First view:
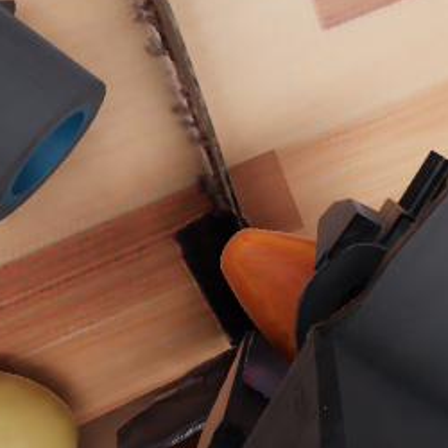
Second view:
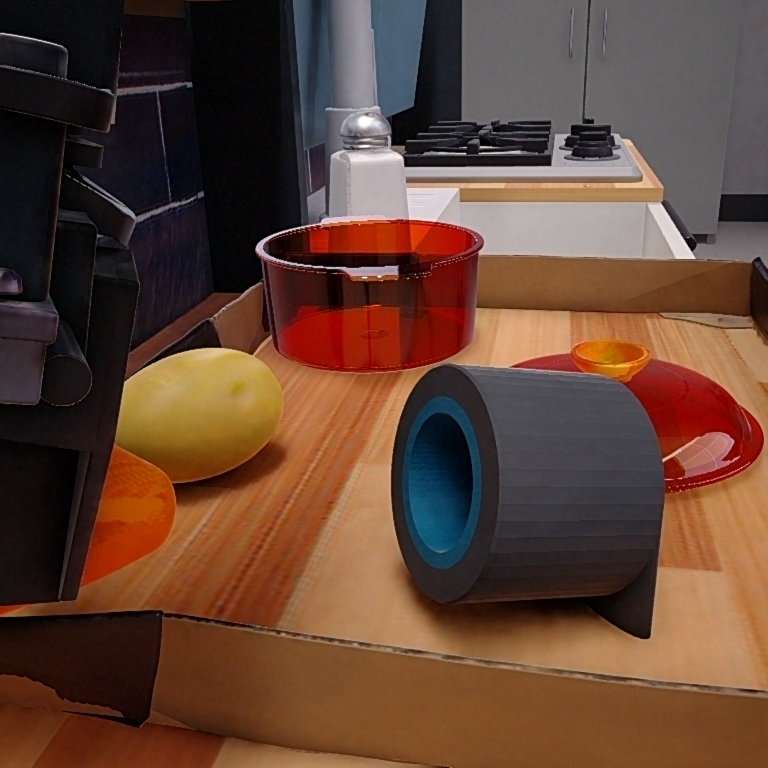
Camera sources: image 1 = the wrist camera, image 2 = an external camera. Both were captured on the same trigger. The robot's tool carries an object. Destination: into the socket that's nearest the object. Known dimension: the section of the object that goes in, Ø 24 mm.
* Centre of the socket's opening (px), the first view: (49, 153)
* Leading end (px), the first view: (227, 243)
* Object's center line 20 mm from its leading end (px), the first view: (291, 287)
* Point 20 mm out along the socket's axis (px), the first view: (113, 200)
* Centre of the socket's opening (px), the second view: (438, 481)
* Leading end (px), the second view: (174, 509)
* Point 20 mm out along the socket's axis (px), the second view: (338, 480)
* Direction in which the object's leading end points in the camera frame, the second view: [0.89, 0.07, 0.46]
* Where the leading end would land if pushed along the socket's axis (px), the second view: (454, 508)
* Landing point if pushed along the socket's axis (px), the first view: (70, 127)
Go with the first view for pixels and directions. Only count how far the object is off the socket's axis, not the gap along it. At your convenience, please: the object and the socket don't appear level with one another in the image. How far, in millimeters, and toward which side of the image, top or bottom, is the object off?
Toward the top, 8.0 mm
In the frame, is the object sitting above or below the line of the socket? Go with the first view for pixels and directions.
Above
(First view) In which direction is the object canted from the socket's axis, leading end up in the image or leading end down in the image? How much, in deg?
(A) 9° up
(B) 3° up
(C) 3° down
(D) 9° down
C
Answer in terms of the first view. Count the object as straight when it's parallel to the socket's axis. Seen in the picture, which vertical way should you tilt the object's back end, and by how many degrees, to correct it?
Down, 3°
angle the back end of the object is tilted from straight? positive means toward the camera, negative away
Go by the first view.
+3°
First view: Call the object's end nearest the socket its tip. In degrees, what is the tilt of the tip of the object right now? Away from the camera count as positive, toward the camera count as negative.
+3°
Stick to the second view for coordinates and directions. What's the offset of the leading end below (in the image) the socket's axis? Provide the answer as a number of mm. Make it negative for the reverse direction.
4.8
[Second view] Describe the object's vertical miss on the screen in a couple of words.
Too far down
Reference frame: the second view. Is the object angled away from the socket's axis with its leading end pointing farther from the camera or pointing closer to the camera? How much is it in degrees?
Farther, 4°
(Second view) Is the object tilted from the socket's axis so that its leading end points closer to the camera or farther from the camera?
Farther
